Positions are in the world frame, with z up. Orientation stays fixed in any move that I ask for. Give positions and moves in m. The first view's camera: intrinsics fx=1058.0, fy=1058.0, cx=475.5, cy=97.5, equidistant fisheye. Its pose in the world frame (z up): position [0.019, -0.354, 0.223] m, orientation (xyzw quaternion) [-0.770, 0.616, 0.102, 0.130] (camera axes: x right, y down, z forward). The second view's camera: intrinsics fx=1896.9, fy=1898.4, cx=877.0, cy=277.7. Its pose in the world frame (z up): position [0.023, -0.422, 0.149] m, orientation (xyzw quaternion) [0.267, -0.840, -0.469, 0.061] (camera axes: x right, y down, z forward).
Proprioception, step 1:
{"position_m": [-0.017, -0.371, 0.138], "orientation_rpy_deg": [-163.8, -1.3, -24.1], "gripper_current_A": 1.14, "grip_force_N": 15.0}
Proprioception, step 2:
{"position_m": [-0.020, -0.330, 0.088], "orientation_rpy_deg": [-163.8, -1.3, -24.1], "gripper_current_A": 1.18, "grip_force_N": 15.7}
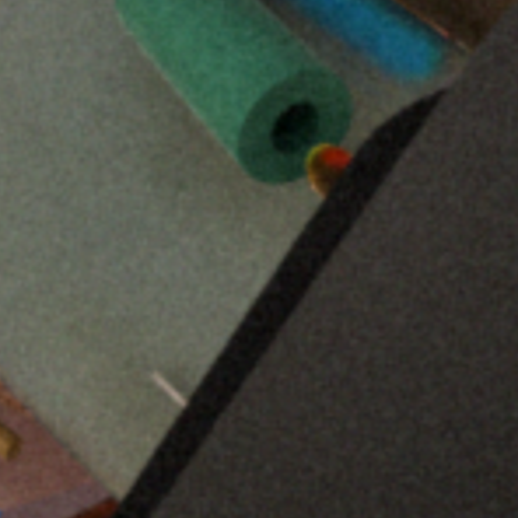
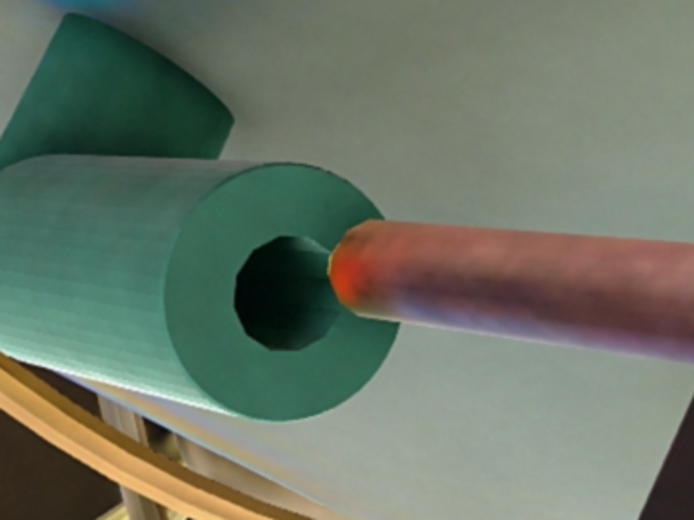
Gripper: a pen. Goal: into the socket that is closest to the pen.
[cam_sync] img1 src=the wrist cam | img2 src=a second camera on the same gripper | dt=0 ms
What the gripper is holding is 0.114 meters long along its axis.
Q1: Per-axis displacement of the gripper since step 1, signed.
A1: [-0.003, 0.041, -0.050]
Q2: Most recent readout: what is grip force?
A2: 15.7 N
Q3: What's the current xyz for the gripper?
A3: [-0.020, -0.330, 0.088]
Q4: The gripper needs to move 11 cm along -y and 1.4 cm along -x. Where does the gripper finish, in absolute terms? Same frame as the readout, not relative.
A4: [-0.034, -0.440, 0.088]
